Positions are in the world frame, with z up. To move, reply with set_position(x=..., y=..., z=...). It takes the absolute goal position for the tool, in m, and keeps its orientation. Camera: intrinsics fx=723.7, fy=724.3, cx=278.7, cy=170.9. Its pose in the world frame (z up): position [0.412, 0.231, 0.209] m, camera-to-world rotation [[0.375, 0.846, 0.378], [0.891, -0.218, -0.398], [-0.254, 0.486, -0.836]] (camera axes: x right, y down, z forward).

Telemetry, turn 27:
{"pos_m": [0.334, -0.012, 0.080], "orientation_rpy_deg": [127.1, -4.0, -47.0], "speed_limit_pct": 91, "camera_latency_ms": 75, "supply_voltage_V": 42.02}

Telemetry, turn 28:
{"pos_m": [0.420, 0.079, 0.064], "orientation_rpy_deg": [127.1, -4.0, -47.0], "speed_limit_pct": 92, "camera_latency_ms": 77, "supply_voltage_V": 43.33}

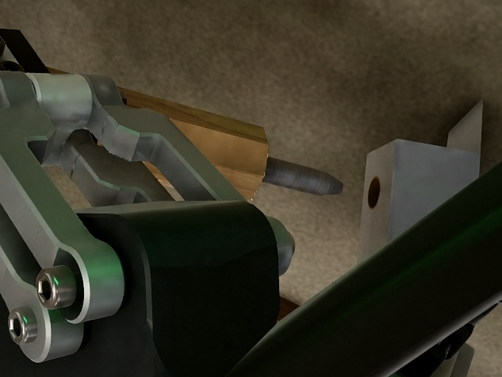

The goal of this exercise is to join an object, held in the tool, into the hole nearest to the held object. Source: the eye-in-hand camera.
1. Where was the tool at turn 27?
[0.334, -0.012, 0.080]
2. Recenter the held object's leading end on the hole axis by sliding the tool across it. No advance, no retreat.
set_position(x=0.421, y=0.076, z=0.059)
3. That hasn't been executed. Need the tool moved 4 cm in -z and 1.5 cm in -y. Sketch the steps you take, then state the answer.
Now at [0.420, 0.079, 0.064]
Move by [0.000, -0.015, -0.040]
x: 0.420 + 0.000 = 0.420
y: 0.079 - 0.015 = 0.064
z: 0.064 - 0.040 = 0.024
Answer: set_position(x=0.420, y=0.064, z=0.024)
